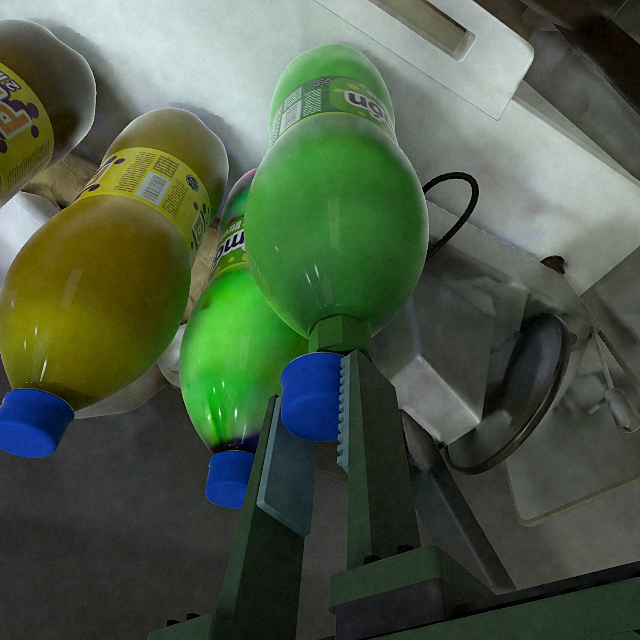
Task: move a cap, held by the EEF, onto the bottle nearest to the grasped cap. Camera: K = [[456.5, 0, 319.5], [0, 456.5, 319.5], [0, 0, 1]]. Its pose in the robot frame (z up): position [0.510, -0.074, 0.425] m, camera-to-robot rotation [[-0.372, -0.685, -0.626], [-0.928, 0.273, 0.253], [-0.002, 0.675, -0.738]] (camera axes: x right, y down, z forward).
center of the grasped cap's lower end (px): [322, 380]
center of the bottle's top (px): [341, 365]
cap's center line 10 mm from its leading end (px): [322, 401]
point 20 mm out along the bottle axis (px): [342, 408]
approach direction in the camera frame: [0.00, -0.68, 0.74]
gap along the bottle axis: 4.6 mm
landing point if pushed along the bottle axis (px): [322, 370]
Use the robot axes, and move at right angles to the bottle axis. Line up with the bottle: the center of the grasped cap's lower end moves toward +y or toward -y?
-y
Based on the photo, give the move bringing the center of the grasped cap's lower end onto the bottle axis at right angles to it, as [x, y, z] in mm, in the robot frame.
[0.3, -8.0, 0.0]
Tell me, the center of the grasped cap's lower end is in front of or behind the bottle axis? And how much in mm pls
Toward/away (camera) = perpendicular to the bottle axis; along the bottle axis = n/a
3.0 mm behind
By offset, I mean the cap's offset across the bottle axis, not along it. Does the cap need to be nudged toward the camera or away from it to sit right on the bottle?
Toward it
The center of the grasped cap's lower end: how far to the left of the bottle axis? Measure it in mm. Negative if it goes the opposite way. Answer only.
7.4
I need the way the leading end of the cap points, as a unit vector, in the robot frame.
[0.01, 0.01, -1.00]
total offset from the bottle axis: 8.0 mm
